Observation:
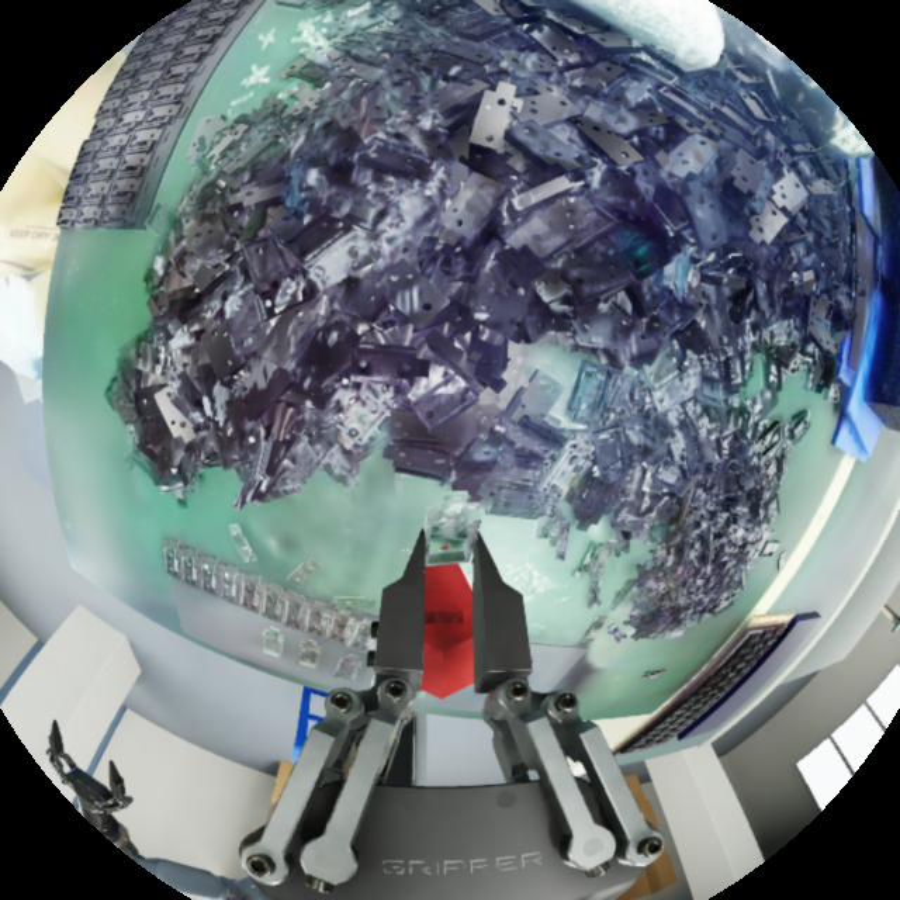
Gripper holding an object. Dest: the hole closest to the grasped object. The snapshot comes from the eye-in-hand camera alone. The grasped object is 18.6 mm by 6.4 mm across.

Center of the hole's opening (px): (441, 617)
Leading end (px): (445, 557)
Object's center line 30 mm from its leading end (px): (453, 513)
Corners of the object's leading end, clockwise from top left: (421, 553), (466, 549), (469, 562), (423, 566)
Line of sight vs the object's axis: 31°
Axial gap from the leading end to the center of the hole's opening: 33 mm
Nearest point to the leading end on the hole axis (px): (442, 562)
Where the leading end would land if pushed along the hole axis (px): (443, 612)
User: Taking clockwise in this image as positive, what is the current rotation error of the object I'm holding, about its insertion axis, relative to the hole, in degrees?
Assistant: -9°
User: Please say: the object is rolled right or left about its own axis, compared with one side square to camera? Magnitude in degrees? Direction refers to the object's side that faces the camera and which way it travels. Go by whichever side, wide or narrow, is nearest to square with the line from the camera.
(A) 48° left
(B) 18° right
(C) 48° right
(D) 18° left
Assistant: B
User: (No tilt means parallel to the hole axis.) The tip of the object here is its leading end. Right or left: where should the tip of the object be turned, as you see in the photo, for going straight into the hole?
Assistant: right
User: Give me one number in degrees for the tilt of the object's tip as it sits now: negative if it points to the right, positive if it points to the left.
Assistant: +5°
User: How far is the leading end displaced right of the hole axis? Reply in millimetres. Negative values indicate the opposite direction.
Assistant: 1
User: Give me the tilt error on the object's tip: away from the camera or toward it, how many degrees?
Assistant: Away from the camera, 21°
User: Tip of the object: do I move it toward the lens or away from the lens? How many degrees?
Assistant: Toward the lens, 21°
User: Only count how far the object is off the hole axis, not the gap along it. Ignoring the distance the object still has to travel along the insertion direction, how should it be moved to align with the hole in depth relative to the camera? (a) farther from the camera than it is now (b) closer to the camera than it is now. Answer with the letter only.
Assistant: b
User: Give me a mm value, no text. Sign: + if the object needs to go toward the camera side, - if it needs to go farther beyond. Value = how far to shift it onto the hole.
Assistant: 3
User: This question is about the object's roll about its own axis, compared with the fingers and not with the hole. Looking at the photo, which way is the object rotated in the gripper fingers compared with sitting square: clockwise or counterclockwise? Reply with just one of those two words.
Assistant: counterclockwise
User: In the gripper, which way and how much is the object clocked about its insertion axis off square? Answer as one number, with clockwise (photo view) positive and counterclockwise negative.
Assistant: -10°
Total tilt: 22°
